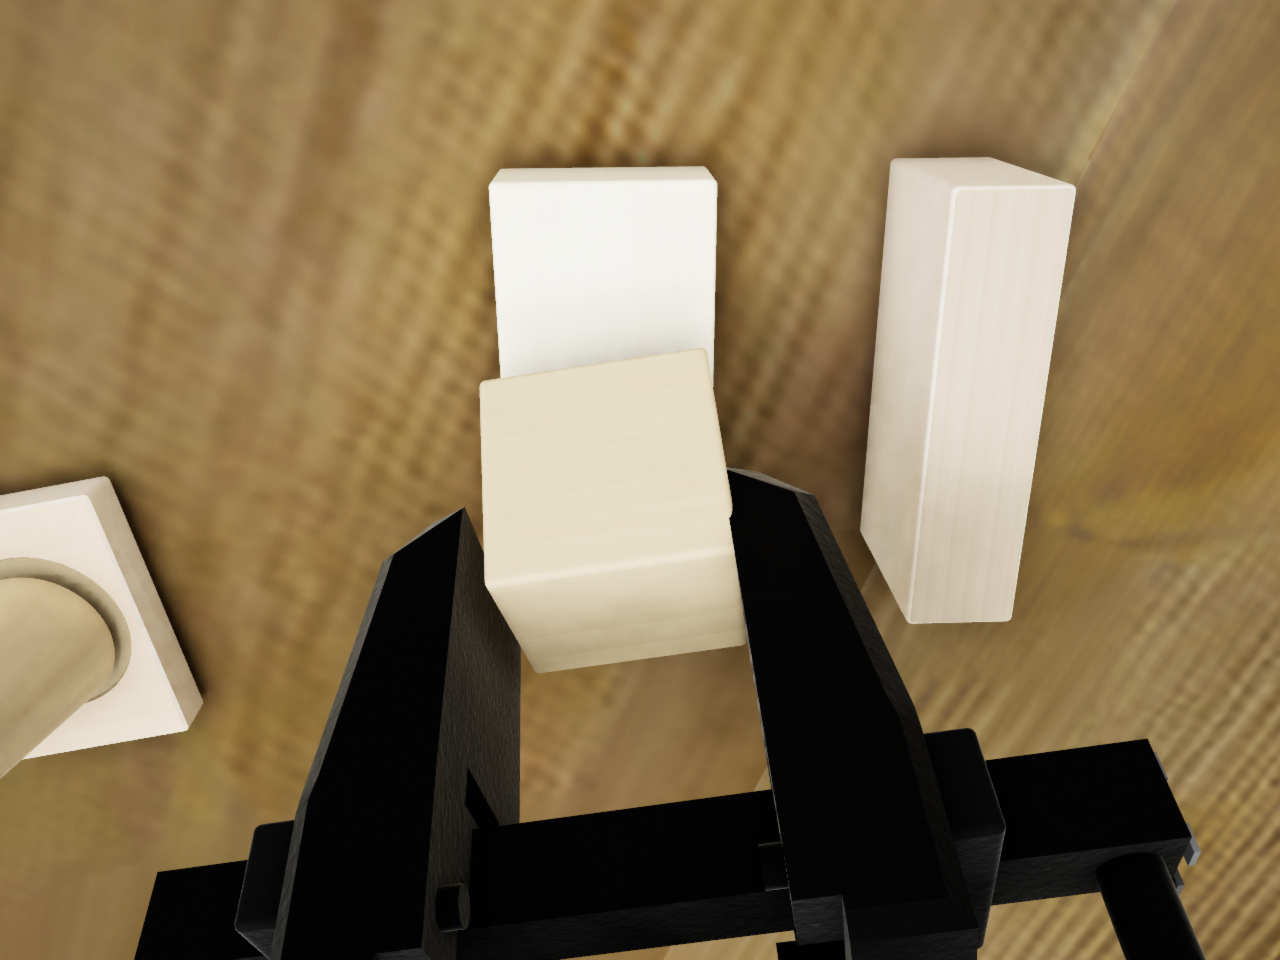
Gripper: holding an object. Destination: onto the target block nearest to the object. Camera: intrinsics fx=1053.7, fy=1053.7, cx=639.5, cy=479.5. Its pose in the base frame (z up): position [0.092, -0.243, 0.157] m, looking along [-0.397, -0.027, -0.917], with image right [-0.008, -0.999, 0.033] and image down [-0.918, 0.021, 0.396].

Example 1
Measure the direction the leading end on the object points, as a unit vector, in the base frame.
[0.58, 0.07, -0.81]
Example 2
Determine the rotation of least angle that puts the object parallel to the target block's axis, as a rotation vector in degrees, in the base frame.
[-4, 35, 0]
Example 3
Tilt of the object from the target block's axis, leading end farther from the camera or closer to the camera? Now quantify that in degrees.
35 degrees closer
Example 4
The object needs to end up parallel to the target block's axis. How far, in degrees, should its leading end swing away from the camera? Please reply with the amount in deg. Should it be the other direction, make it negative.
35
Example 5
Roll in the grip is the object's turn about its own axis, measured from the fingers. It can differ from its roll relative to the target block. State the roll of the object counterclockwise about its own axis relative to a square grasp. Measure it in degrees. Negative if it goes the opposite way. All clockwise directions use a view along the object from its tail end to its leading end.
-1
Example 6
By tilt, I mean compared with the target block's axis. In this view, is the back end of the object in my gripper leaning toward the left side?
No
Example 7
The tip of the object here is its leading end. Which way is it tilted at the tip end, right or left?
left
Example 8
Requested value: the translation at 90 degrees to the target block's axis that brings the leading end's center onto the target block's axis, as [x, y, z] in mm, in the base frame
[0.0, -0.1, 0.0]
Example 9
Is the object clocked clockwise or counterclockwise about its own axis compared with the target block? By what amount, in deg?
9 degrees counterclockwise
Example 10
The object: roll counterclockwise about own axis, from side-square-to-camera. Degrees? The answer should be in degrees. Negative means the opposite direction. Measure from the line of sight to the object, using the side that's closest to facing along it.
5
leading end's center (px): (607, 424)
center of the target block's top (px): (607, 399)
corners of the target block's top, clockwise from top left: (486, 181), (718, 178), (710, 583), (512, 588)
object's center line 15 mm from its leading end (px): (617, 523)
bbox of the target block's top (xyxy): [486, 178, 718, 588]
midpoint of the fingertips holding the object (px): (624, 560)
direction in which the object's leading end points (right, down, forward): [-0.10, -0.85, 0.51]
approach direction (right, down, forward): [-0.03, -0.40, 0.92]
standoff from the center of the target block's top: 10.4 mm
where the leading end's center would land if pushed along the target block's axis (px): (607, 399)
